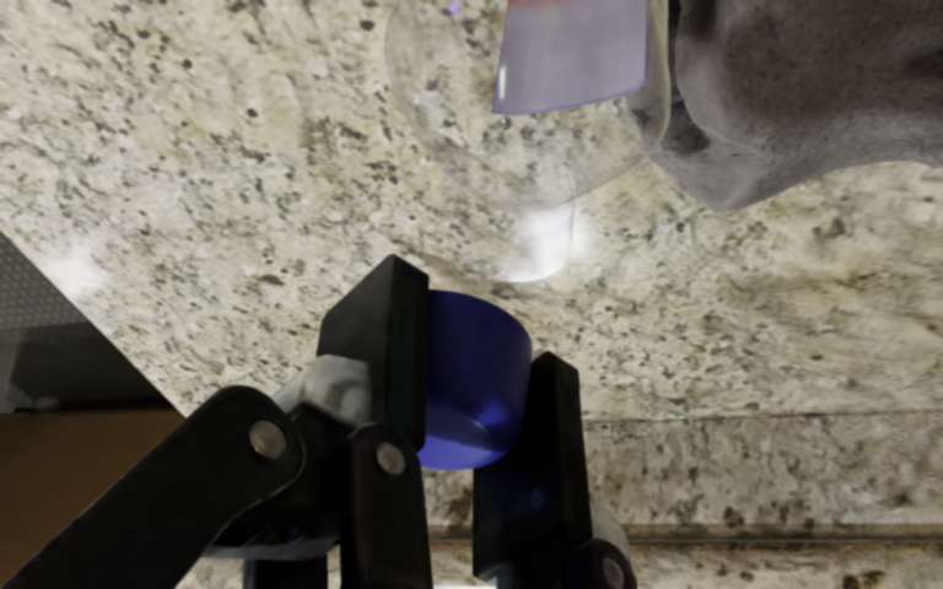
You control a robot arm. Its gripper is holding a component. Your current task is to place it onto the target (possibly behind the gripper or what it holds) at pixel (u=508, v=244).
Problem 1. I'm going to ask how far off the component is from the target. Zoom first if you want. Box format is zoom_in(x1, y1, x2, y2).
zoom_in(130, 0, 640, 510)
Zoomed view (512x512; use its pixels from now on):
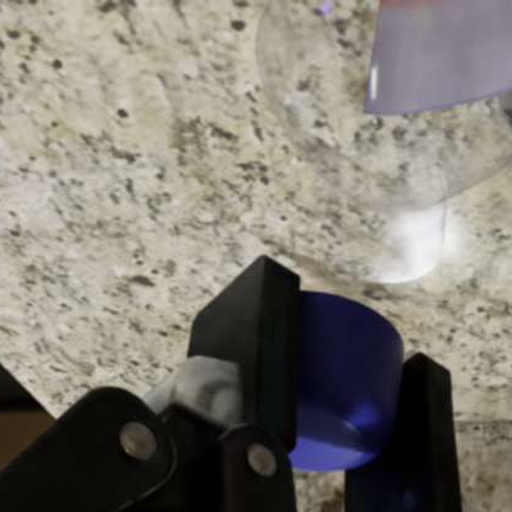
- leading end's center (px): (318, 341)
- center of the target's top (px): (380, 245)
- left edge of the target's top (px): (318, 235)
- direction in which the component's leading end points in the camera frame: [0.14, -0.80, 0.59]
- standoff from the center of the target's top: 2.96 cm
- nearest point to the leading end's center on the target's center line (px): (364, 367)
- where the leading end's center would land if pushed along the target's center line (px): (339, 217)
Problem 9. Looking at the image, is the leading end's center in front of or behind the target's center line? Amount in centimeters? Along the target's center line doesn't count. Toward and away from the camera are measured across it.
0.66 cm in front
